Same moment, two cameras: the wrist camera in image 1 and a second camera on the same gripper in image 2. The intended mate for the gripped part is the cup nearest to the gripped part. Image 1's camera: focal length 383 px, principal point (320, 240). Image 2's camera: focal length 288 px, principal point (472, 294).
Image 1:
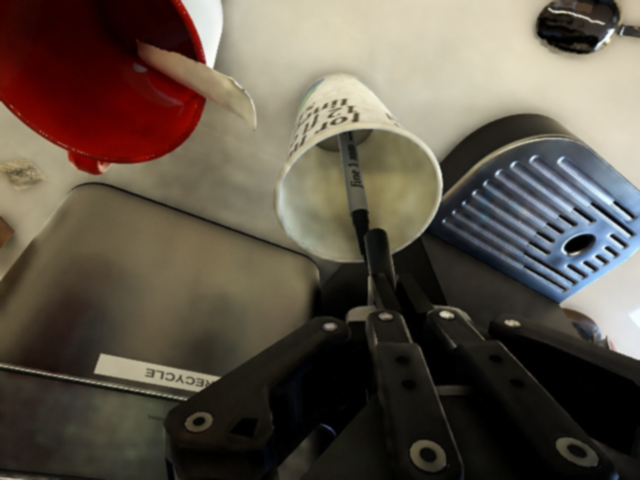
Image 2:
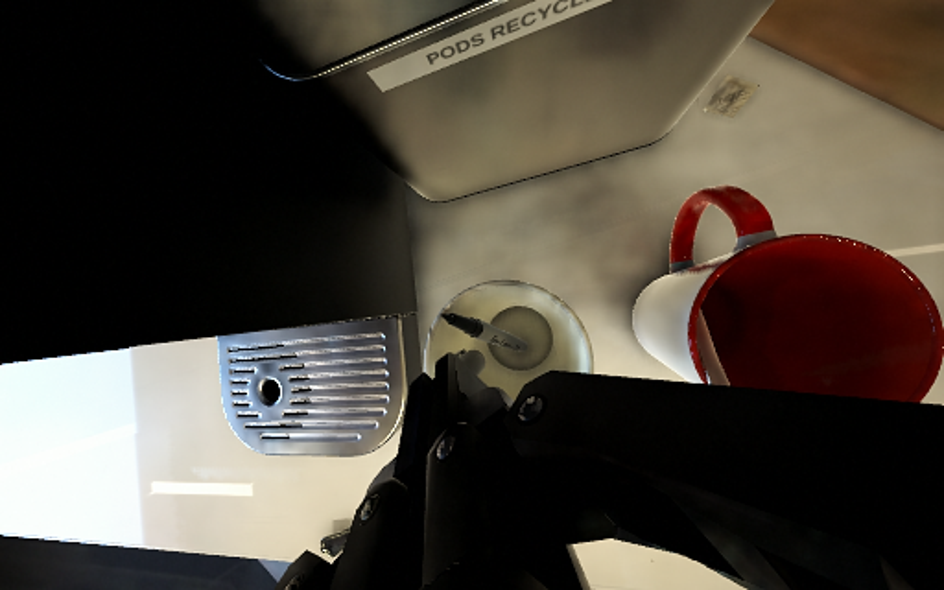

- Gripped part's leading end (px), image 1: (375, 236)
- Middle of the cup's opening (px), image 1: (358, 203)
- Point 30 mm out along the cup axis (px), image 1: (367, 241)
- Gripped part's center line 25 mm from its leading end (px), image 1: (382, 272)
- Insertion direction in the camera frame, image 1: [-0.06, -0.65, 0.75]
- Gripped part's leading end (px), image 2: (473, 362)
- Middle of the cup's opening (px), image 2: (503, 363)
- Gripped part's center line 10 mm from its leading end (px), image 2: (469, 365)
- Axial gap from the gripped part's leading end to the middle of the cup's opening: 15 mm
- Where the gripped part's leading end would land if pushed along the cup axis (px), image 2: (479, 356)
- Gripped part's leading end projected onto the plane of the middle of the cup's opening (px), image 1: (371, 219)

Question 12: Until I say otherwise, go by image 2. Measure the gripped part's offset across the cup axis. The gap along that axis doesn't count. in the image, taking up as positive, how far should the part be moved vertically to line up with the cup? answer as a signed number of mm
-3 mm

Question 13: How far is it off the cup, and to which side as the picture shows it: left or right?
13 mm to the left

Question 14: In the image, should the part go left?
No

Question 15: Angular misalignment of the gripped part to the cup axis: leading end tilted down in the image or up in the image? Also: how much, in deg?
Down, 3°
